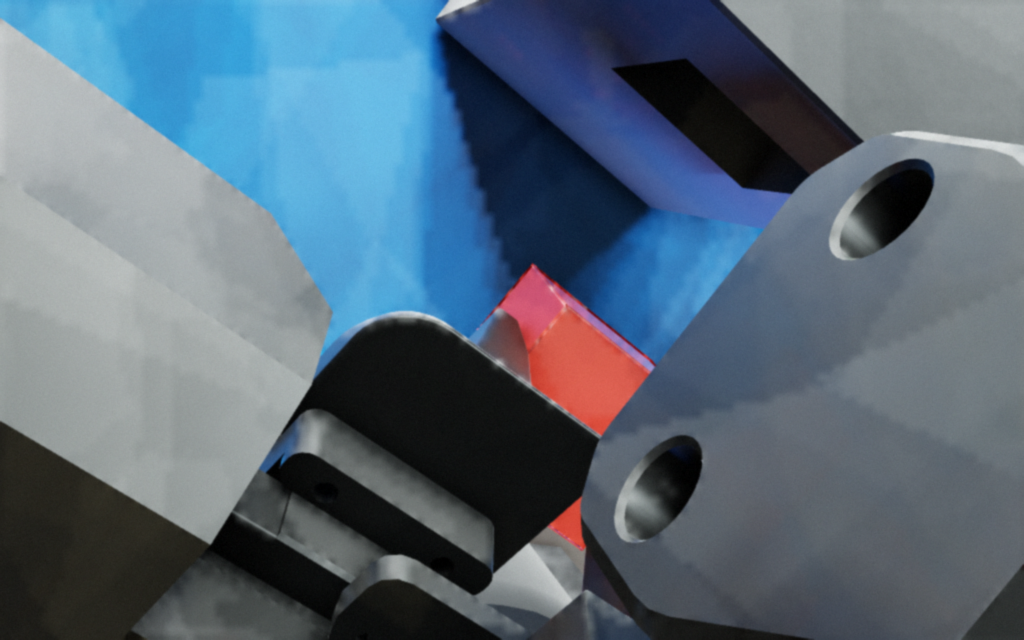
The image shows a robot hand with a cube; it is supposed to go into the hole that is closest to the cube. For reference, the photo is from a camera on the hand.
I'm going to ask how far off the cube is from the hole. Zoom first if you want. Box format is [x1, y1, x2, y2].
[340, 0, 920, 580]
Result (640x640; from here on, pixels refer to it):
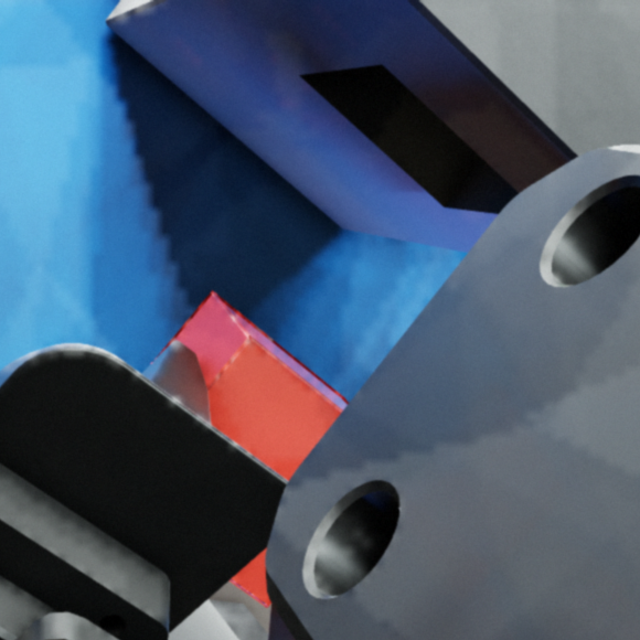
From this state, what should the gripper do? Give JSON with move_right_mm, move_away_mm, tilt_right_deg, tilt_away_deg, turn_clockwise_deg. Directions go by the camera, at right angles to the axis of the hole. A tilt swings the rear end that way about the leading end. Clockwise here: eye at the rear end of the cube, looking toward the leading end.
{"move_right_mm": -6.4, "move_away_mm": -21.1, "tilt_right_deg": 4, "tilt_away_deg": -7, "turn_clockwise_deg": 1}
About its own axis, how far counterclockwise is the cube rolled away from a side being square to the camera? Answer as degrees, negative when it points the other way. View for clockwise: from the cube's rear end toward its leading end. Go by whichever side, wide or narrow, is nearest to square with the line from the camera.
-23
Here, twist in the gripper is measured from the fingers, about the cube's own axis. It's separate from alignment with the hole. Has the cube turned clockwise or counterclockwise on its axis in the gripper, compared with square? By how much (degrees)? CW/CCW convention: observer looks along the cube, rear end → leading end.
counterclockwise, 1°
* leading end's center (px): [302, 369]
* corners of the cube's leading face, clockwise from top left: [212, 289], [345, 397], [401, 457], [250, 336]
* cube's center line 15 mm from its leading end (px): [239, 443]
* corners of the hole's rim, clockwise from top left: [298, 75], [382, 64], [548, 220], [444, 207]
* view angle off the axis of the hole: 74°
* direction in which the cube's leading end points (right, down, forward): [0.64, -0.76, -0.11]
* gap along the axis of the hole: 33 mm
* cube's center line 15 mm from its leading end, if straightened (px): [243, 448]
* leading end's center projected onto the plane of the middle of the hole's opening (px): [429, 200]
